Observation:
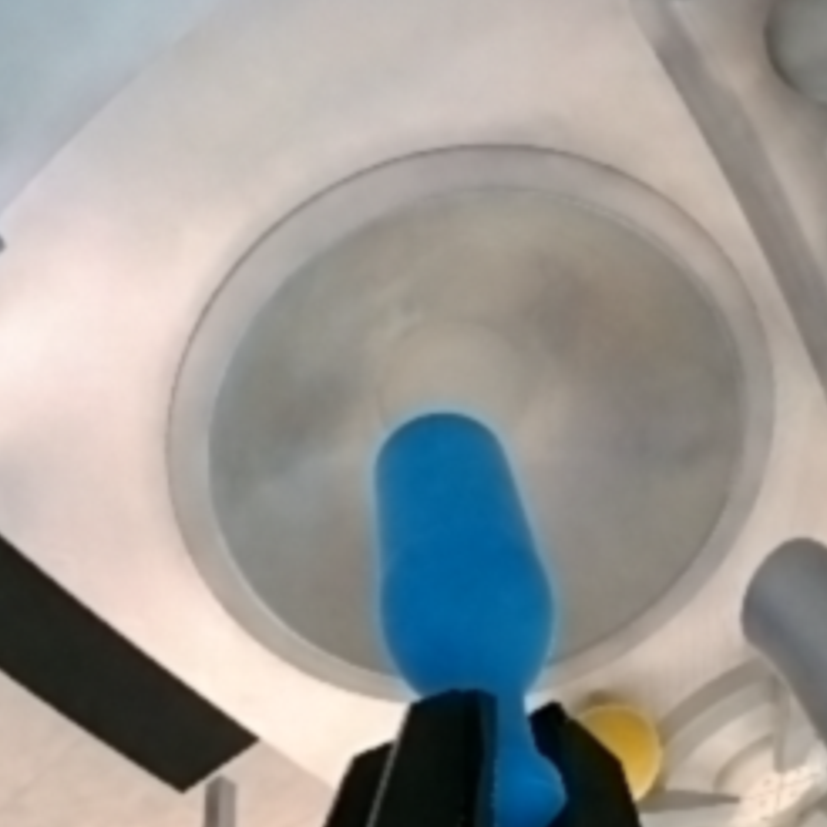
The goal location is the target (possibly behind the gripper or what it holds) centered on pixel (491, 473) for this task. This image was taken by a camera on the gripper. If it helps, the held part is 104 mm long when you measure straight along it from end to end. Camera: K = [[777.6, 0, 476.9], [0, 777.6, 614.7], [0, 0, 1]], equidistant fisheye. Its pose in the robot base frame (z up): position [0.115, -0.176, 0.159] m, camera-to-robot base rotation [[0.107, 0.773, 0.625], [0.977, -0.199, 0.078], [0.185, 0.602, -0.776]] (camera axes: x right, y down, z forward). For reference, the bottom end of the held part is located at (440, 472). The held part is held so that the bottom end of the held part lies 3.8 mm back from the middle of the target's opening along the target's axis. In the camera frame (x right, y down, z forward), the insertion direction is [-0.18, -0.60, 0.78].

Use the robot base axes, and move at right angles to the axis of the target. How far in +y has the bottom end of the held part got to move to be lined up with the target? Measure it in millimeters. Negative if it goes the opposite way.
12.9
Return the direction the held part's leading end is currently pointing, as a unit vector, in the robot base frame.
[0.03, 0.06, -1.00]
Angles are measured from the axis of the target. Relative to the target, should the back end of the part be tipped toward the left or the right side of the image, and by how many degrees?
Toward the right side, 3 degrees
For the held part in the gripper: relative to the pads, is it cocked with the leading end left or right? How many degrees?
0 degrees
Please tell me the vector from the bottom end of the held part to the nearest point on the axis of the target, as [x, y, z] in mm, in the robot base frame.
[4.9, 12.9, 0.0]
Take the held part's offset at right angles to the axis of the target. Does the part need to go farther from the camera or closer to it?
Farther from the camera, by 7.5 mm.
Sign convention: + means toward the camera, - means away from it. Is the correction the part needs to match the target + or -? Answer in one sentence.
The correction is -.
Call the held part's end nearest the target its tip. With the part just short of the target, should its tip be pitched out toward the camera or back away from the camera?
Out toward the camera
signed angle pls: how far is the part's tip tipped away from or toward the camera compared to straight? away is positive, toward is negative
+2°
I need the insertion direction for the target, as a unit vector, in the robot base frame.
[0.00, 0.00, -1.00]
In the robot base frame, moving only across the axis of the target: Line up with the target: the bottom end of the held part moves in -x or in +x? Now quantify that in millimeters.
+x, 4.9 mm
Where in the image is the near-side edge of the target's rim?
(392, 209)
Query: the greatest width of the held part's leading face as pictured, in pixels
134 px
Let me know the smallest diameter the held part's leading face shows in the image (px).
118 px
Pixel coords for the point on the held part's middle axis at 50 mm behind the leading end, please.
(462, 589)
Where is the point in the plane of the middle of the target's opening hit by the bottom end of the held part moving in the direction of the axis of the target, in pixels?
(438, 465)
